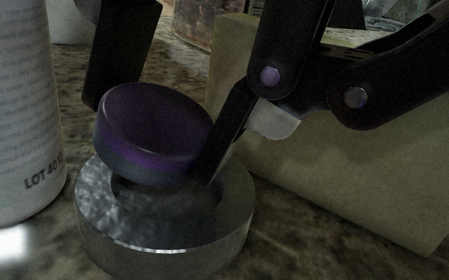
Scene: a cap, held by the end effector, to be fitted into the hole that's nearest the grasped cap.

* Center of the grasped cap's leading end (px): (151, 144)
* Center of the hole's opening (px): (170, 179)
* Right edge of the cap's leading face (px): (204, 156)
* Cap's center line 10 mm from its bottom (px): (159, 123)
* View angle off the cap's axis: 49 degrees
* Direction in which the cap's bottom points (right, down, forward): [-0.39, 0.73, 0.57]
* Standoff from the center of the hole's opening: 12.0 mm
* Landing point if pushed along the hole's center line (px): (150, 171)
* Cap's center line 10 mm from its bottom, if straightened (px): (153, 119)
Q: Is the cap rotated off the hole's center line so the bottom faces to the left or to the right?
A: Left
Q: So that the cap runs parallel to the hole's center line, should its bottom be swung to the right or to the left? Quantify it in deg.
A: 13 degrees right
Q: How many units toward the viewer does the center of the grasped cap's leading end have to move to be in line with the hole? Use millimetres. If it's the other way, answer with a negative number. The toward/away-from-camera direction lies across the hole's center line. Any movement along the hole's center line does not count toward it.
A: 4.1
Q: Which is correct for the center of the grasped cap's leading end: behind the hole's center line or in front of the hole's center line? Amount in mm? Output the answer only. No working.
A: 4.1 mm behind
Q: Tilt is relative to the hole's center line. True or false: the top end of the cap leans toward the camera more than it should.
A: True
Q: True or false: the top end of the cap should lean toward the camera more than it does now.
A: False
